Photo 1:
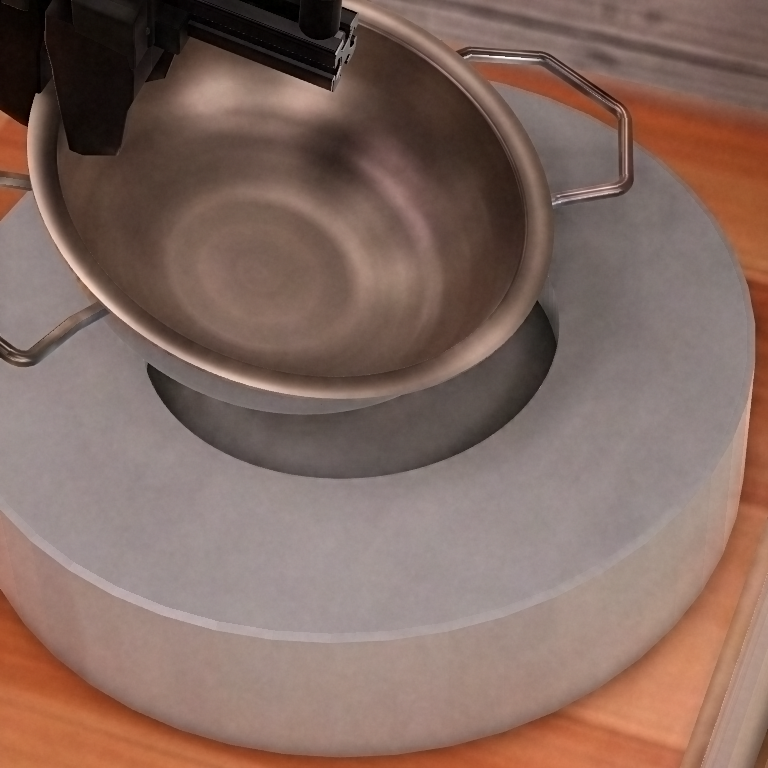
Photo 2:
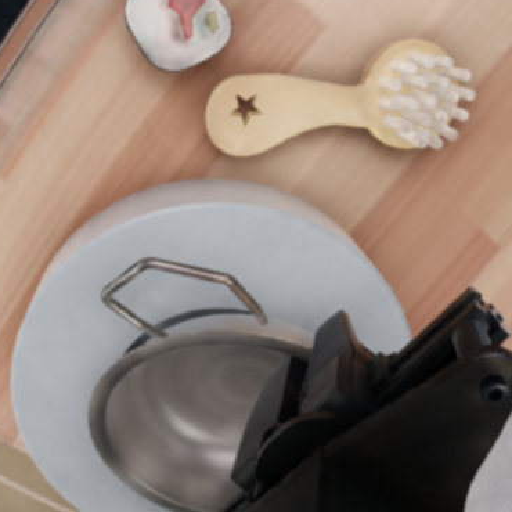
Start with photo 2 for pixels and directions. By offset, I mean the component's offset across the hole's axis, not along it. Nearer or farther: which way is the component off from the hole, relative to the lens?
Nearer

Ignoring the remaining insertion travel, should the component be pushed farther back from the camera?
Yes.

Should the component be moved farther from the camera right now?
Yes

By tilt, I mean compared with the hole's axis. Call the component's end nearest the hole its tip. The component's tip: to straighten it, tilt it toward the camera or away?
Away, by 13°.

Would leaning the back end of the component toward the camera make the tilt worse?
No

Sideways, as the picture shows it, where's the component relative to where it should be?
Too far right

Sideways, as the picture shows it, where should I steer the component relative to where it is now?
Further left

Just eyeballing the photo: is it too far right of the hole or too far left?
It's too far right.

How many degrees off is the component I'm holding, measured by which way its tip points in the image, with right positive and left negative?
14°

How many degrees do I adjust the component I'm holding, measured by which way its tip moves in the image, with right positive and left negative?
-14°
